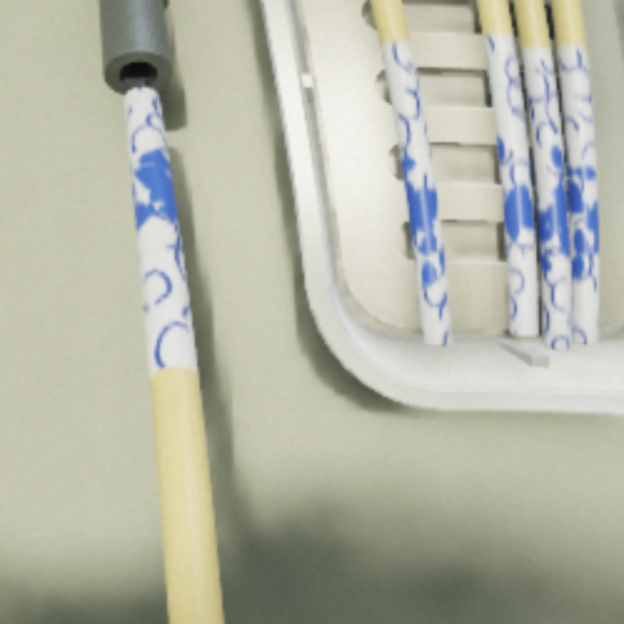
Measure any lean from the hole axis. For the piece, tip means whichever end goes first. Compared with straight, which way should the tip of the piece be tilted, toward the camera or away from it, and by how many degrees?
Toward the camera, 9°

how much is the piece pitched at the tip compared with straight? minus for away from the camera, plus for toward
-9°

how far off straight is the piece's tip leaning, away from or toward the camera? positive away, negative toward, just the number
+9°
